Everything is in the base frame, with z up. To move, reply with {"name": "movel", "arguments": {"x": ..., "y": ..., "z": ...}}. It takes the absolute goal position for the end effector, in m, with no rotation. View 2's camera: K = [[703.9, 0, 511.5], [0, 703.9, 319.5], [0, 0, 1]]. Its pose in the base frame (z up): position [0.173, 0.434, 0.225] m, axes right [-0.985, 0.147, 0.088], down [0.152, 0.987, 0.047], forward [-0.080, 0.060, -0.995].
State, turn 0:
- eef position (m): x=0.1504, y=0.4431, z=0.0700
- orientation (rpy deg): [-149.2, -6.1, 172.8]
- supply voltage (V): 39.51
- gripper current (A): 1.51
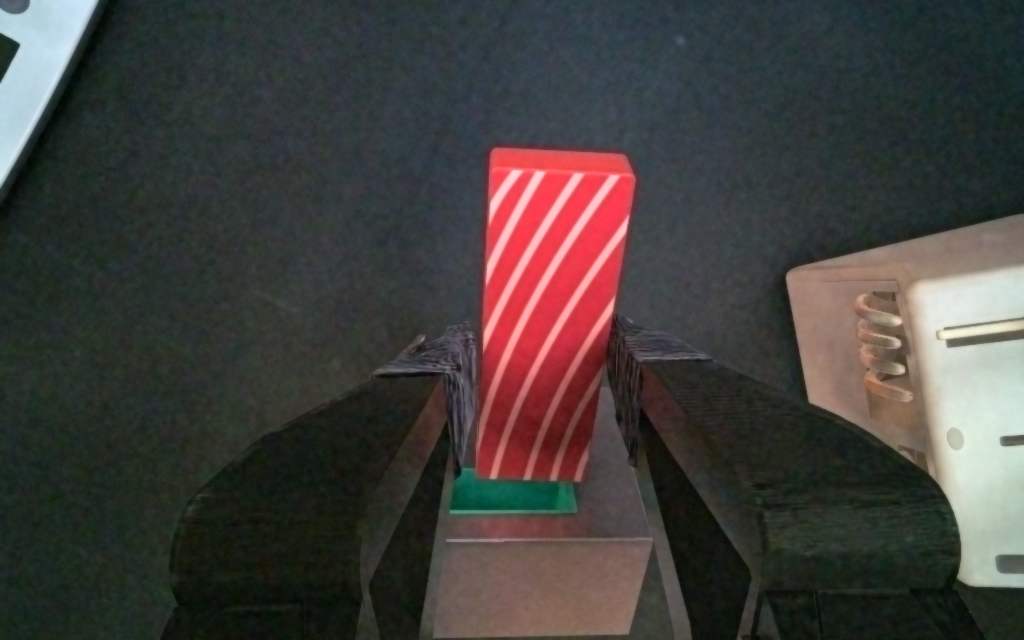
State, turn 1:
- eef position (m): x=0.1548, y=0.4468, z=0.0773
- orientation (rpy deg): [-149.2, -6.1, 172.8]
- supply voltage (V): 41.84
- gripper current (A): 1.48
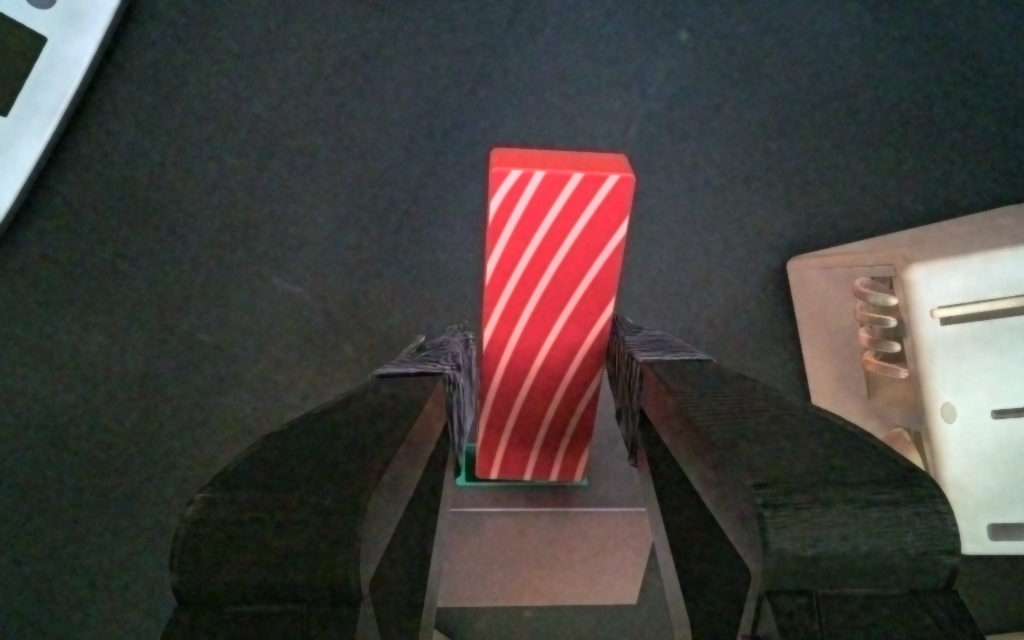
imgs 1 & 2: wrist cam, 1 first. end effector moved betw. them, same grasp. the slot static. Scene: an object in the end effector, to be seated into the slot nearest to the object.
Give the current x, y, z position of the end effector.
x=0.1548, y=0.4468, z=0.0773
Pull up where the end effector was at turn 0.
x=0.1504, y=0.4431, z=0.0700
